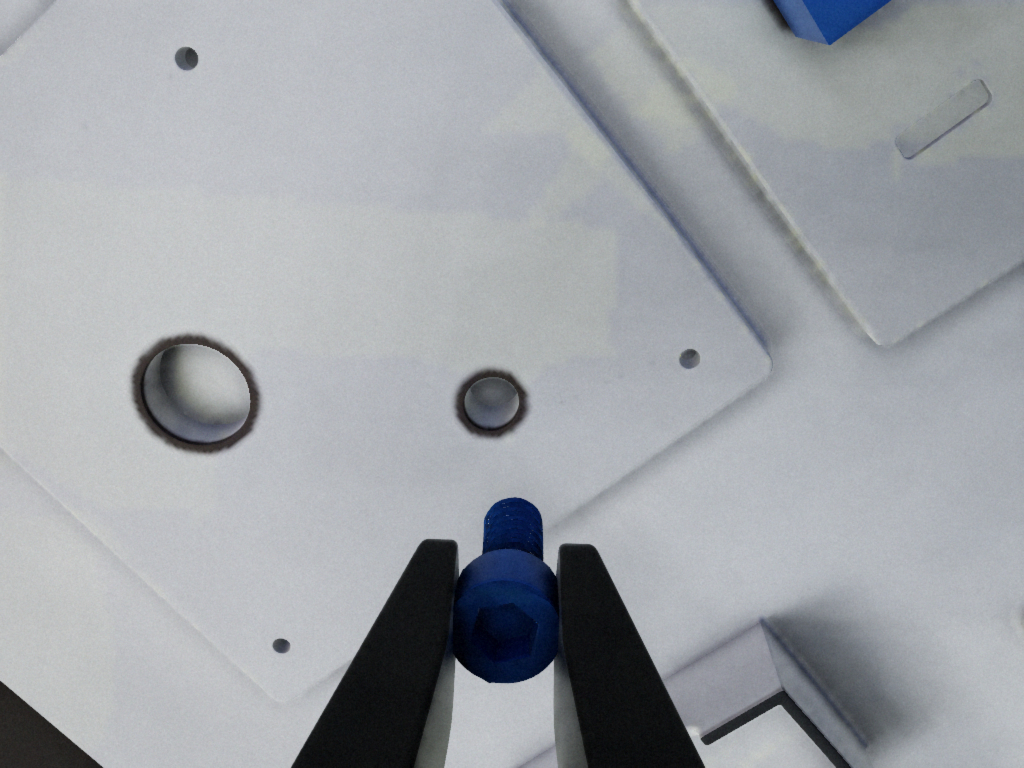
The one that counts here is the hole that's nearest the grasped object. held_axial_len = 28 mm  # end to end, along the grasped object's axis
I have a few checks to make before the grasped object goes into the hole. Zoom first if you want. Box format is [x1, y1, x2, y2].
[360, 300, 740, 680]
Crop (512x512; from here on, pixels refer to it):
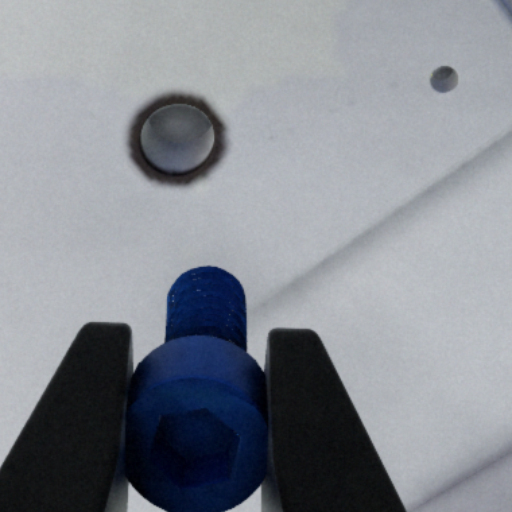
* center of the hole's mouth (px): [177, 140]
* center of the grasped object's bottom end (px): [206, 300]
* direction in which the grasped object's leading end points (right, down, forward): [0.03, -0.29, 0.96]
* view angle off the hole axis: 23°
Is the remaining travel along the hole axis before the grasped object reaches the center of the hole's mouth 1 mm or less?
no
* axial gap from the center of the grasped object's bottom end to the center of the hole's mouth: 33.4 mm
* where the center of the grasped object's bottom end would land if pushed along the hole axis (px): [216, 162]
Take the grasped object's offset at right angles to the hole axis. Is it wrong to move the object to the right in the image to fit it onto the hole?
Yes
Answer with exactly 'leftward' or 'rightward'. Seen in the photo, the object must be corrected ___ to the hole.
leftward
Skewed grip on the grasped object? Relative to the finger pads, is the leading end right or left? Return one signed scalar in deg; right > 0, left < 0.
1
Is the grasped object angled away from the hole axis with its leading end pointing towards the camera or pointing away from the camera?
away
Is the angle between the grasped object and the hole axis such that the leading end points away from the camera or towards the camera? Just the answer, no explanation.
away
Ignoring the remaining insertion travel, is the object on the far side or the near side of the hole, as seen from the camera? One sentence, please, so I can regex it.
It is on the far side.
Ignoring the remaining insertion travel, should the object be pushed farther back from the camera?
No.
